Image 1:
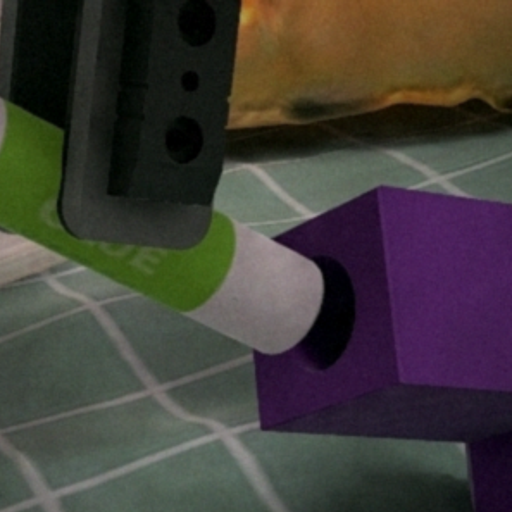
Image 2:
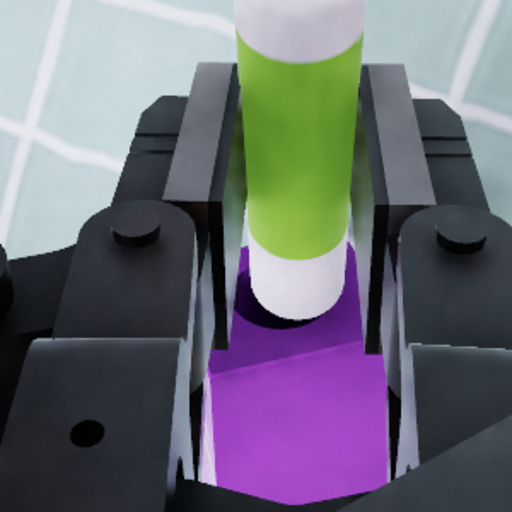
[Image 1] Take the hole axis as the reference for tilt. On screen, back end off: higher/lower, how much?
Higher, 17°

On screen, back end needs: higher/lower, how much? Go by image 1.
Lower, 17°

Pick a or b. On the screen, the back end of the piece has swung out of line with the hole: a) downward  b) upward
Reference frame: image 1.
b

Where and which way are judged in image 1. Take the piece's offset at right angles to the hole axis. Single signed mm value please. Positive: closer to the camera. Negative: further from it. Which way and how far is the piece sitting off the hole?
-3.0

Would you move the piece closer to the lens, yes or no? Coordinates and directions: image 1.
Yes
